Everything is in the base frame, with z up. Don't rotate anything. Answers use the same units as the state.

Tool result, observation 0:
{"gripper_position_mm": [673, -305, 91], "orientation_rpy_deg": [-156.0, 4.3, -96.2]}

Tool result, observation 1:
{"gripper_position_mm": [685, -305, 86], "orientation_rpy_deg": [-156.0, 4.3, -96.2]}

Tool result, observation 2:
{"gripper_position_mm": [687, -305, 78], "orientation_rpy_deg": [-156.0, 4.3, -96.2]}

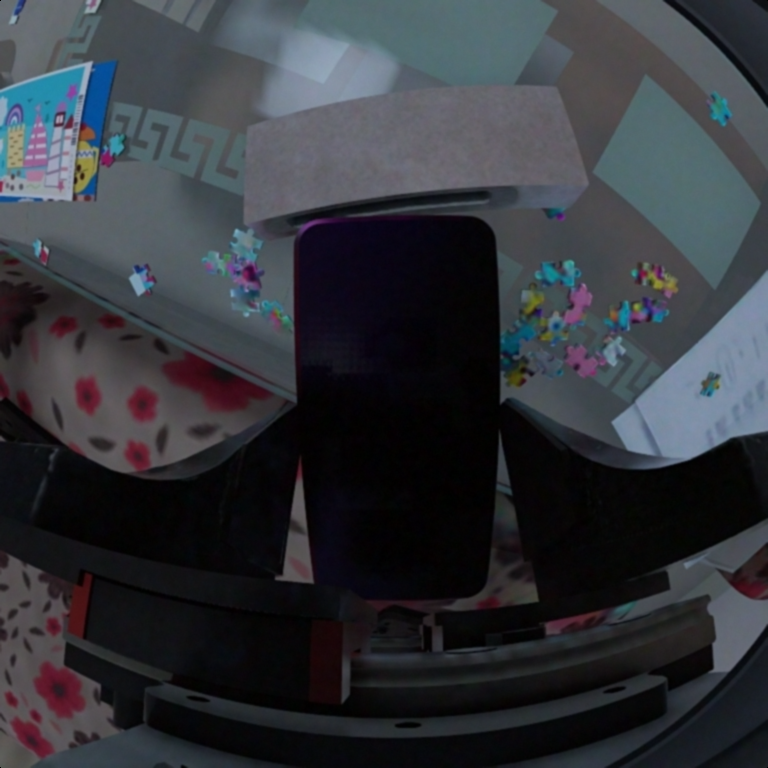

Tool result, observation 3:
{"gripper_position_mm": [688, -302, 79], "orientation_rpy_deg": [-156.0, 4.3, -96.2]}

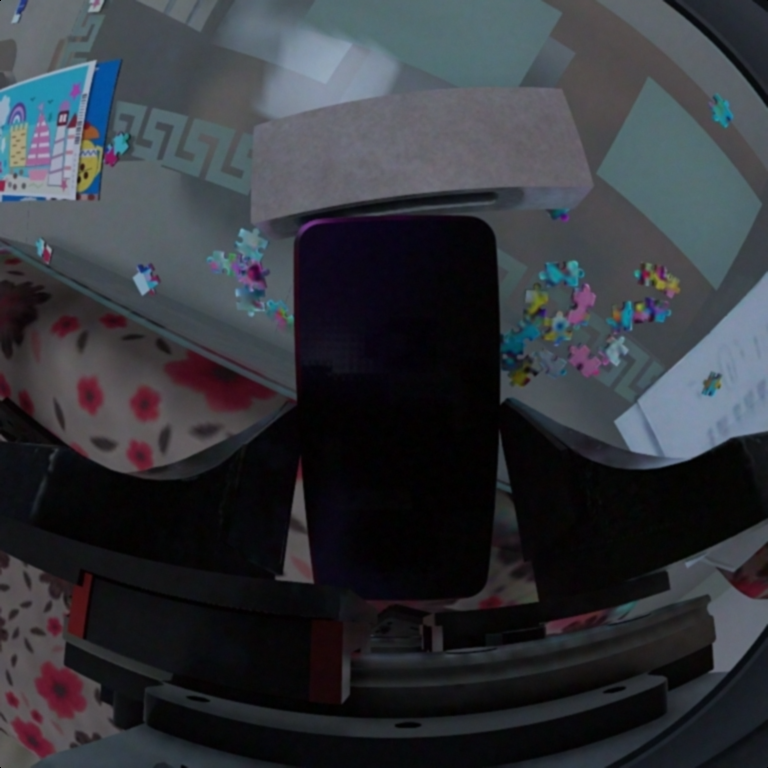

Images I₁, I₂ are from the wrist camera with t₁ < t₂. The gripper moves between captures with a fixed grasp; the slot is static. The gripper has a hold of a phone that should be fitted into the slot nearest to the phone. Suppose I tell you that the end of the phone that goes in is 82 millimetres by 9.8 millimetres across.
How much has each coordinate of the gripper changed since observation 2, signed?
[1, 3, 1]
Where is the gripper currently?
[688, -302, 79]
